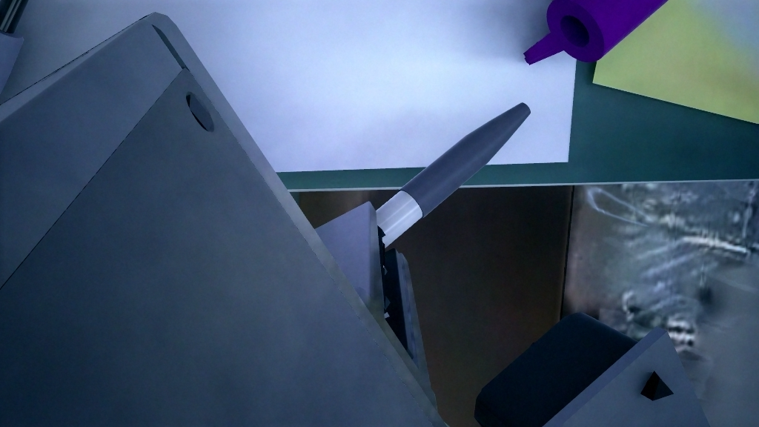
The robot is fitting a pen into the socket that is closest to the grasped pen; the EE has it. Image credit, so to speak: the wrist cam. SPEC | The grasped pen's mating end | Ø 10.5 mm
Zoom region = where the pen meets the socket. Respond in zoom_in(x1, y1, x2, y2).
zoom_in(400, 0, 640, 240)
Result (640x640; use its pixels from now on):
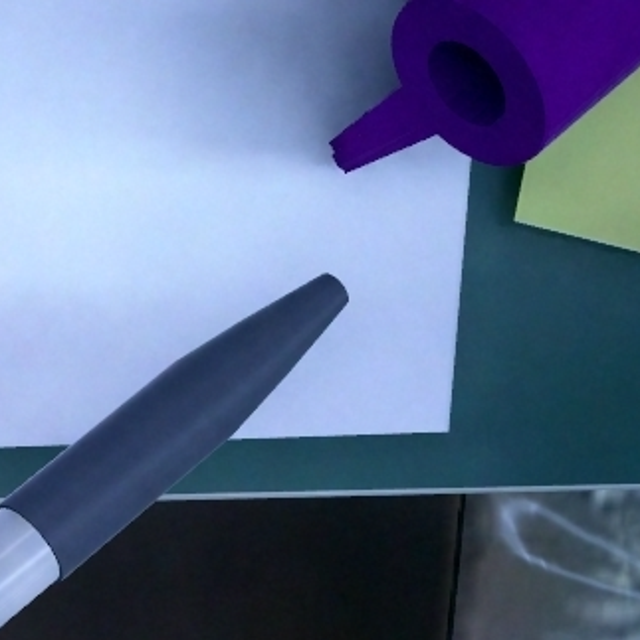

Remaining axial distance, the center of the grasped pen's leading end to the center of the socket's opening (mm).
30.2 mm

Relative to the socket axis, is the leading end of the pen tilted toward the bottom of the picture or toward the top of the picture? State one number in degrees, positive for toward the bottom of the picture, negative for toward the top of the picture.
1

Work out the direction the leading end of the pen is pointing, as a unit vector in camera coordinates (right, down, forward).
[0.74, -0.61, 0.29]

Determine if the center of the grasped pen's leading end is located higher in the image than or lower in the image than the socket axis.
Lower

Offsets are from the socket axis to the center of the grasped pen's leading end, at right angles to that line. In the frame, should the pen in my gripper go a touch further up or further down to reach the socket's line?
up

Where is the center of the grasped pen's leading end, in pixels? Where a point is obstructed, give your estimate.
(335, 288)

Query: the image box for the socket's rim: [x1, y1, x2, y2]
[428, 40, 505, 125]

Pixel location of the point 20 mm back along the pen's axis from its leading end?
(215, 388)

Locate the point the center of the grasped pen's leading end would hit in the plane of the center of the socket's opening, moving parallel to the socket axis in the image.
(511, 138)

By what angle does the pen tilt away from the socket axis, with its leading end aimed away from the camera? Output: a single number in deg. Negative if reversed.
4

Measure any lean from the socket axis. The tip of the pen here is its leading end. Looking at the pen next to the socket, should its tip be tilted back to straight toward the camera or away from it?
Its tip should be tilted back toward the camera.

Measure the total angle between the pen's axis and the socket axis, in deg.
4
